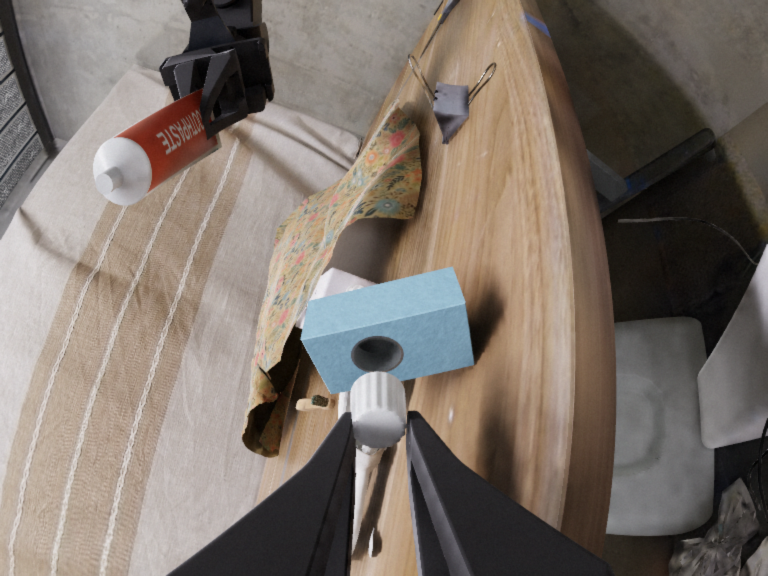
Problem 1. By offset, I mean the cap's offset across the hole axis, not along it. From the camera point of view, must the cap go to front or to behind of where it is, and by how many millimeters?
To behind, 9.7 mm
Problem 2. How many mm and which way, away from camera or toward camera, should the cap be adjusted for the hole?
9.7 mm away from the camera.
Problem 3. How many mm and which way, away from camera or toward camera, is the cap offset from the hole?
9.7 mm toward the camera.
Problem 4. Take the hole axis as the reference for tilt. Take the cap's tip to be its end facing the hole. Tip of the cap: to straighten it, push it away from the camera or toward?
Toward
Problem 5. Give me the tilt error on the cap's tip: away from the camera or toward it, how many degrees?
Away from the camera, 17°
